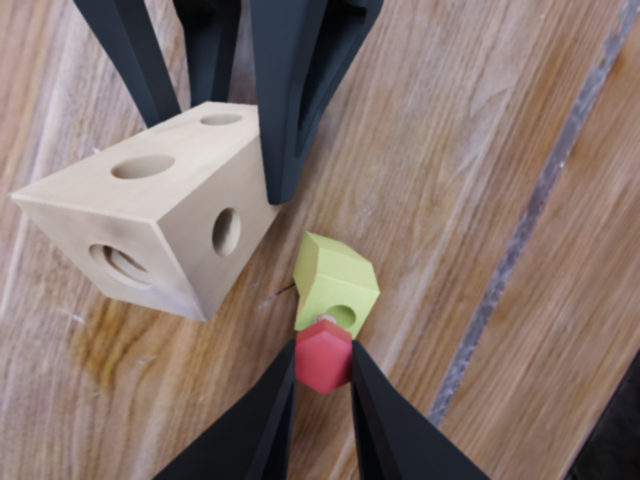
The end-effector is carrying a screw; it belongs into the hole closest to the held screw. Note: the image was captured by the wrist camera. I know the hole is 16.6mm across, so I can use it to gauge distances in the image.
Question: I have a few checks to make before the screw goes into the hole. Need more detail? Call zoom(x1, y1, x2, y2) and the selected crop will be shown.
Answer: zoom(210, 270, 380, 440)
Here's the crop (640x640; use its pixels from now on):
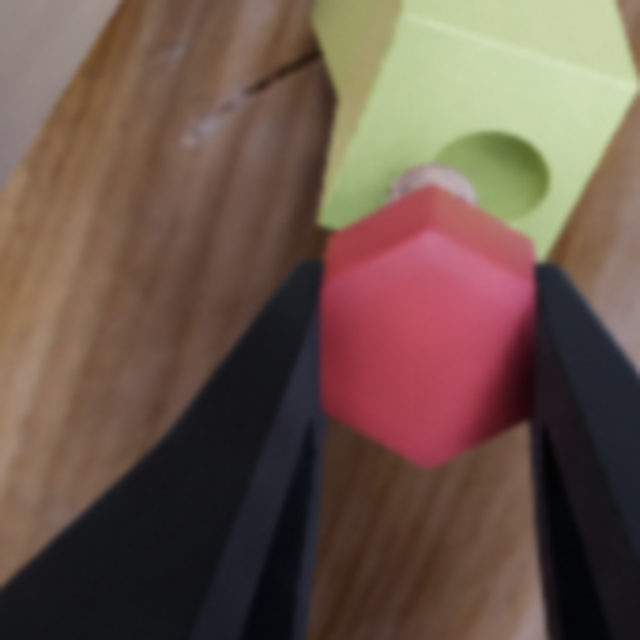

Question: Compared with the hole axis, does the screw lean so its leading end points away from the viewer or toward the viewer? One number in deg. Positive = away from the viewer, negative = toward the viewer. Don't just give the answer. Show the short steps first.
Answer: If it were straight, the screw would be seen about 43° from end-on
It's seen about 25° from end-on
Its rear end leans 43 - 25 = 18° toward the viewer, so its leading end points away from the viewer
Answer: 18

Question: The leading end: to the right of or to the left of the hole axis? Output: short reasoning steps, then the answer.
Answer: Leading end at (432, 203), hole at (489, 179)
Gap along the axis ≈ 4.4 mm
Pushed straight in, it lands at (432, 180)
Its miss has a component of 56.5 px to the left
Scale that way ≈ 7.27 px/mm
Offset = 56.5 / 7.27 = 7.8 mm
Answer: Left

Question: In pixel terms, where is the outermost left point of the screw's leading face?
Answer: (386, 203)

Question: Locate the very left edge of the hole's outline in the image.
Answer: (428, 179)

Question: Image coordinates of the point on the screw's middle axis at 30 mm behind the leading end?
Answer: (430, 333)

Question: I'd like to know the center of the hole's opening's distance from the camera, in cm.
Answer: 13.8 cm

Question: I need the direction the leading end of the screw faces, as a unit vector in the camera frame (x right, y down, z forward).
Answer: [0.03, -0.12, 0.99]

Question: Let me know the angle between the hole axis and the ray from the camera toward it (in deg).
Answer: 42°

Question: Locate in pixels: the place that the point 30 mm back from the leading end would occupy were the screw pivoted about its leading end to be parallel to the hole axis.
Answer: (426, 408)
